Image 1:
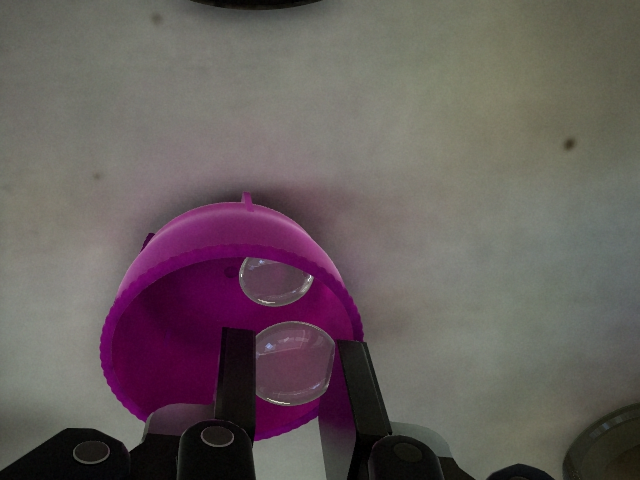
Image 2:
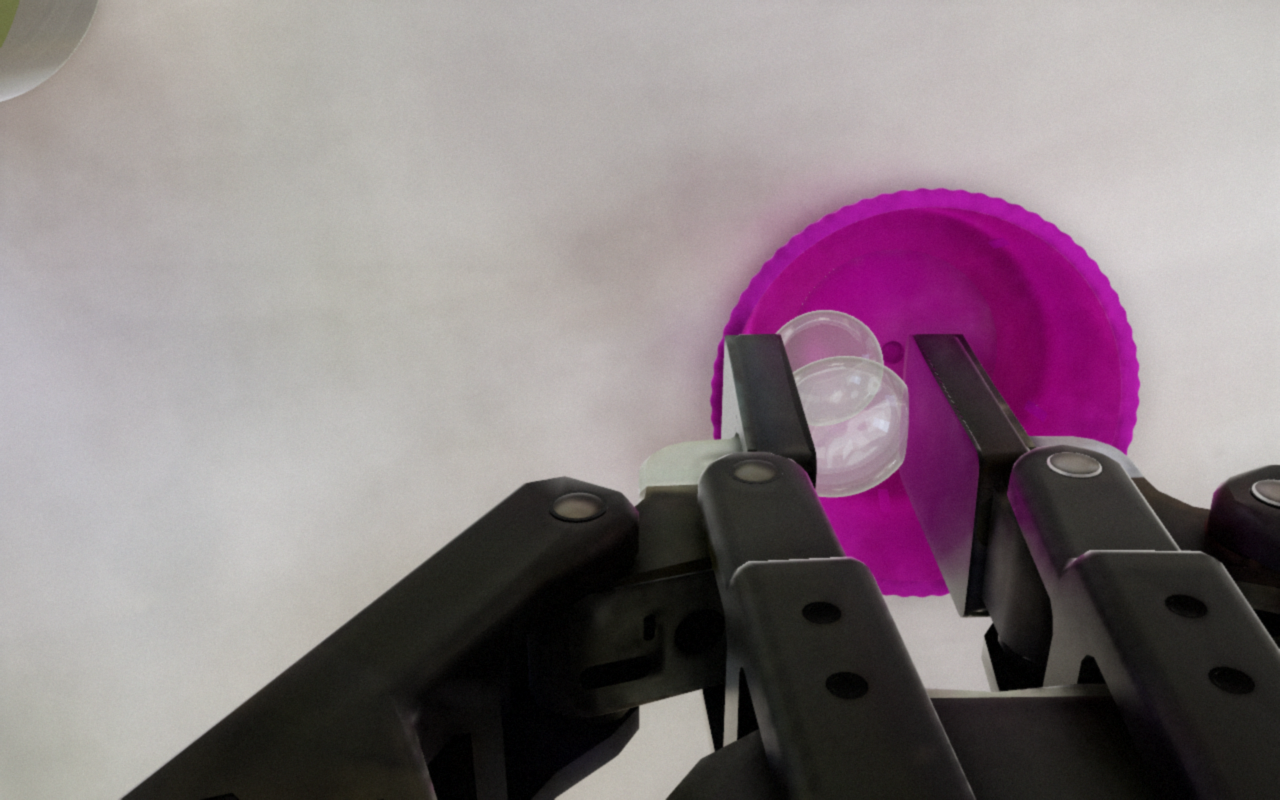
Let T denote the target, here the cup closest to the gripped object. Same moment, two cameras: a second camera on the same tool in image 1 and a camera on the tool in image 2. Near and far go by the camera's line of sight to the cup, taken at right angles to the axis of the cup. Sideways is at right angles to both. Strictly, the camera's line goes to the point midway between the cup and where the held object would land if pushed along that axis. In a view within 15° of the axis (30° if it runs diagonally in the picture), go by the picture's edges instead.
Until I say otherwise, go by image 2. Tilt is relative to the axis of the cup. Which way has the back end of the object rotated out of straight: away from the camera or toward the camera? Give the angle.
Away from the camera, 11°
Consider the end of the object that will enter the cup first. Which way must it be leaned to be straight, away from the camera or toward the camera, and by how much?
Away from the camera, 11°
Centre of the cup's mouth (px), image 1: (235, 356)
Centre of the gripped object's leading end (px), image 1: (290, 358)
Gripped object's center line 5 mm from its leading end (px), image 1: (291, 370)
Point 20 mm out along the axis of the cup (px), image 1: (238, 423)
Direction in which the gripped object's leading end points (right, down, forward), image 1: [-0.09, -0.38, 0.92]
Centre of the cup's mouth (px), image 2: (923, 403)
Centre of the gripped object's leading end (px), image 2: (835, 419)
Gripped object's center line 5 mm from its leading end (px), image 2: (841, 436)
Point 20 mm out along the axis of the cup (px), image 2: (947, 444)
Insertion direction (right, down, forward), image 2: [0.07, -0.26, 0.96]
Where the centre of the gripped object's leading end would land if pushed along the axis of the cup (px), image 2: (834, 416)
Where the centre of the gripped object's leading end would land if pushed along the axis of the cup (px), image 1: (289, 352)
